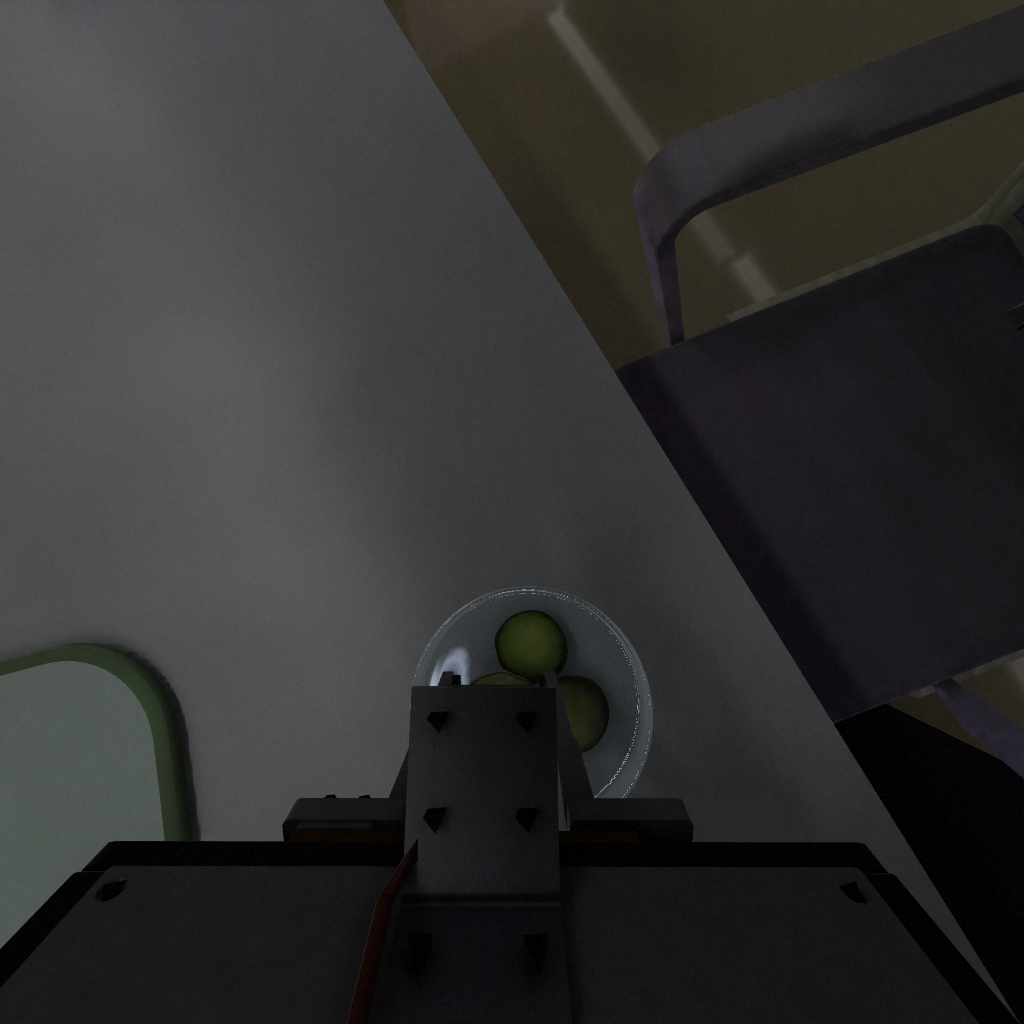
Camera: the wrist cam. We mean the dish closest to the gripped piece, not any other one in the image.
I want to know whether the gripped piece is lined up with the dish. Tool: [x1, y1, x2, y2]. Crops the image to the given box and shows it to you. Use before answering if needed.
[230, 420, 820, 1010]
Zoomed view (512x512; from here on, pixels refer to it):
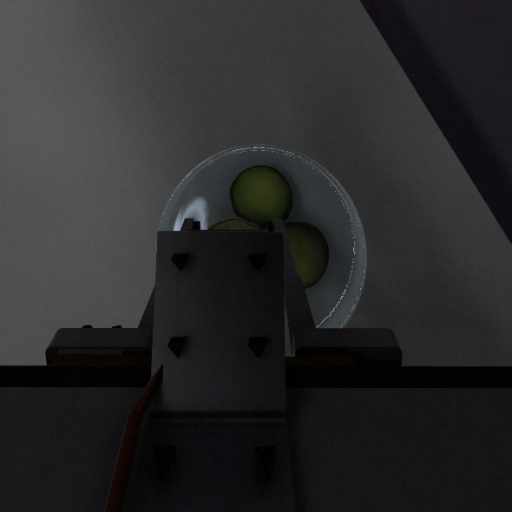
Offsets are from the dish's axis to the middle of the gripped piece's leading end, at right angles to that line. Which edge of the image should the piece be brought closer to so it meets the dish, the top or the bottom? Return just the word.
bottom
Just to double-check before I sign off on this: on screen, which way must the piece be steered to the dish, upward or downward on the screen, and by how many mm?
Downward, 1 mm
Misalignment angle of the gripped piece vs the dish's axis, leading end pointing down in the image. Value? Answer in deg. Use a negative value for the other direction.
0.3
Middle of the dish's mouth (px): [259, 252]
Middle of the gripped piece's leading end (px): [233, 250]
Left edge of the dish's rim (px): [158, 250]
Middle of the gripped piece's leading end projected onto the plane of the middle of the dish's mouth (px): [233, 249]
